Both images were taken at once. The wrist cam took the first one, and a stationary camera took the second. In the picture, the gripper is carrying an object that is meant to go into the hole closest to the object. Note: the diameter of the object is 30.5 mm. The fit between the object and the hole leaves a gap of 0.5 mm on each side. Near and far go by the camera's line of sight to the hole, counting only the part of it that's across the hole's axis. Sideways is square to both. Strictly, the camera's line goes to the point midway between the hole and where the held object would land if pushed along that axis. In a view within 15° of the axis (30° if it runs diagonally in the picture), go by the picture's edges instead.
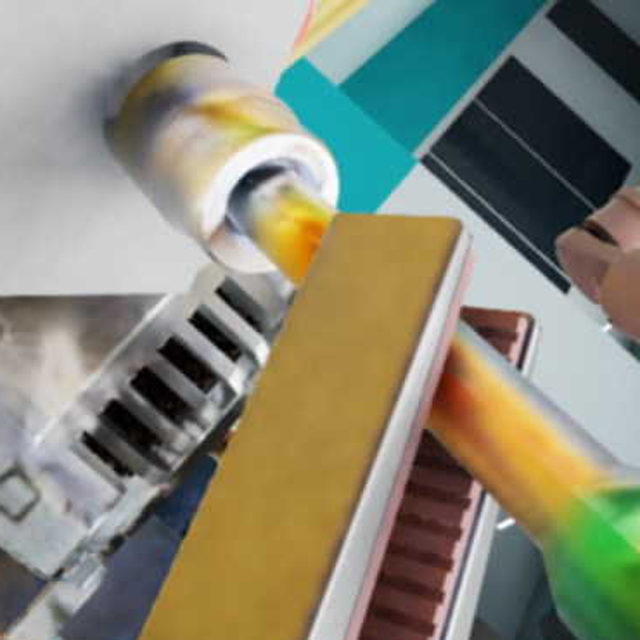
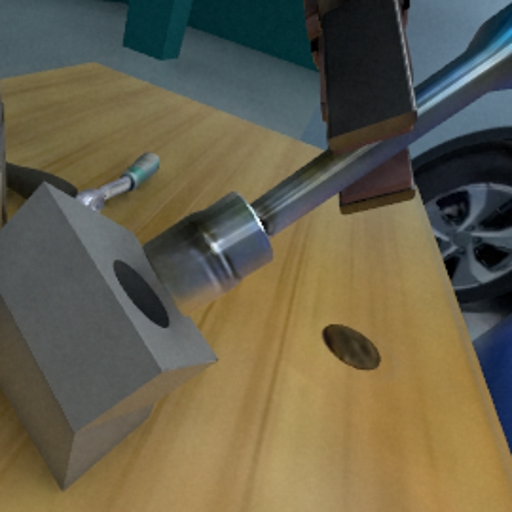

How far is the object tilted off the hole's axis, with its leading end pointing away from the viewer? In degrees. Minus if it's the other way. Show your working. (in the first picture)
Leading end at (187, 127)
50 mm back along its center line: (314, 244)
If it were straight, that would be at (339, 267)
The difference has a component of 30.6 px toward the viewer
At about 3.64 px/mm, that's 30.6 / 3.64 = 8.4 mm
Its tail end leans asin(8.4 / 50) = 10° that way, so its leading end points away from the viewer
Answer: +10
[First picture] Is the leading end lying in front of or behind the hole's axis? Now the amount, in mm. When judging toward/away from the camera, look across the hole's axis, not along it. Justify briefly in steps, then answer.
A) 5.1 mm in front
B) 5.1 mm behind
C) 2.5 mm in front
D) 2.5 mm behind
The first picture: leading end at (187, 127), hole at (174, 113)
The second picture: leading end at (164, 281), hole at (142, 293)
Let g be the gap along the axis, d the offset away from the first picture's camera, and s the offset downward in the first picture
s ≈ 0.3 mm
In the first picture it looks 3.9 mm out along the axis: 0.65 g + 0.76 d = 3.9
In the second picture it looks 9.1 mm out along the axis: 0.96 g - 0.18 d + 0.2 s = 9.1
Solving: g = 8.9 mm, d = -2.5 mm
Answer: C
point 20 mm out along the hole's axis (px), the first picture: (225, 159)
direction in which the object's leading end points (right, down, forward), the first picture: [-0.53, -0.47, 0.71]
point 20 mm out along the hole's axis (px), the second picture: (184, 258)
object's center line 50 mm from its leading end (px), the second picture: (292, 201)
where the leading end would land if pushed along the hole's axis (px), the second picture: (146, 296)
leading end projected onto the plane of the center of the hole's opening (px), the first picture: (165, 107)
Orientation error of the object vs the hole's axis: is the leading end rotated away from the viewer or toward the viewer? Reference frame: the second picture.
toward
